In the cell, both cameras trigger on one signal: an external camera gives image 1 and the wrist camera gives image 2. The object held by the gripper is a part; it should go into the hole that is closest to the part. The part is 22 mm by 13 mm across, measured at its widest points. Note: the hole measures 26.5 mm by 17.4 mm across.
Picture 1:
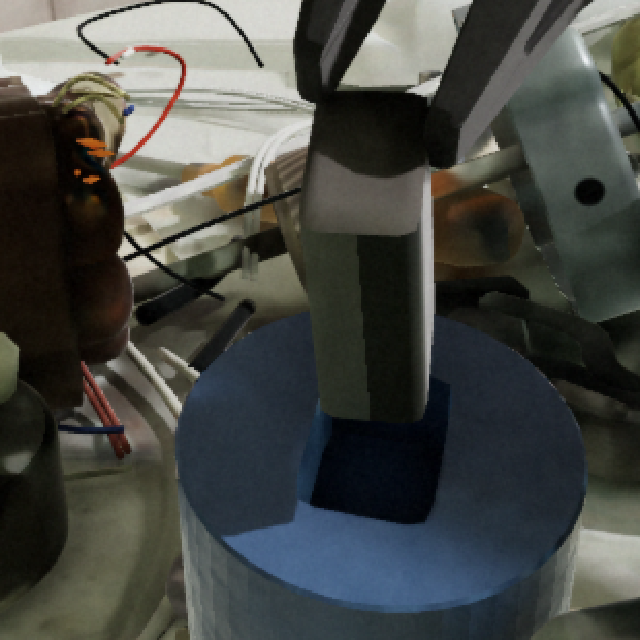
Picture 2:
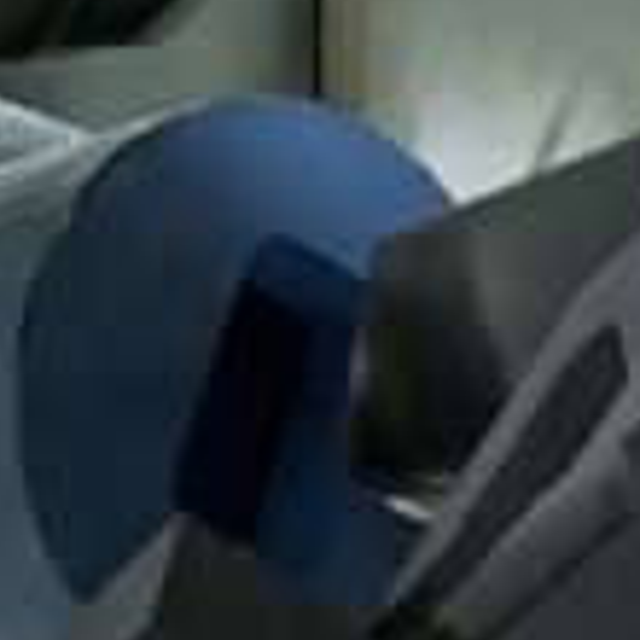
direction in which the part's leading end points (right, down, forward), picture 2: [-0.67, 0.35, 0.65]
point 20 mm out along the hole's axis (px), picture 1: [379, 327]
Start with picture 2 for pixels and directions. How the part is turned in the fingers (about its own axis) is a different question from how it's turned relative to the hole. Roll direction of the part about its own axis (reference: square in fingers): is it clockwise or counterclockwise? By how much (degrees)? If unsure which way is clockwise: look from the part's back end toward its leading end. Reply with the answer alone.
counterclockwise, 16°
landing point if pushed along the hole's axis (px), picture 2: [293, 399]
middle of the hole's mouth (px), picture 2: [291, 403]
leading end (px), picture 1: [378, 353]
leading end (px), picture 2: [404, 382]
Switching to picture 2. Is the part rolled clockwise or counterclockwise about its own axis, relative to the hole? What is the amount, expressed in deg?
counterclockwise, 5°
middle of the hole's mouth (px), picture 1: [376, 439]
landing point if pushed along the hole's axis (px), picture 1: [375, 441]
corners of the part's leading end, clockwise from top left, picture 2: [363, 230], [477, 290], [446, 537], [324, 481]
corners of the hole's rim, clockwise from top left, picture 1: [329, 359], [456, 380], [429, 530], [289, 502]
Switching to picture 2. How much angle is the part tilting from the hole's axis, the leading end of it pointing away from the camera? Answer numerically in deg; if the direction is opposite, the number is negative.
-7
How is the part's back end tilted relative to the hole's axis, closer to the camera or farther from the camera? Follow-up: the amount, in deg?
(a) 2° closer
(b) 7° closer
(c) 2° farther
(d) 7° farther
d
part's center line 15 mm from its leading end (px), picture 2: [531, 337]
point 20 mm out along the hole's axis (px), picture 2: [433, 381]
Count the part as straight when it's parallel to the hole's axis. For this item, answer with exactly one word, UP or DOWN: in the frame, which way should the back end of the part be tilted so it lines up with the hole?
DOWN
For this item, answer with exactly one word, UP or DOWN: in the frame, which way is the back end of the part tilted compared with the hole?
UP
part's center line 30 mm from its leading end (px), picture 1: [367, 192]
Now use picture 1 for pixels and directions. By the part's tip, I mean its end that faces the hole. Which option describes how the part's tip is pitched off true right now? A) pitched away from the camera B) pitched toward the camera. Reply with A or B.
A
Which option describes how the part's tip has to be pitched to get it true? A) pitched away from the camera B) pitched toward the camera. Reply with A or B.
B
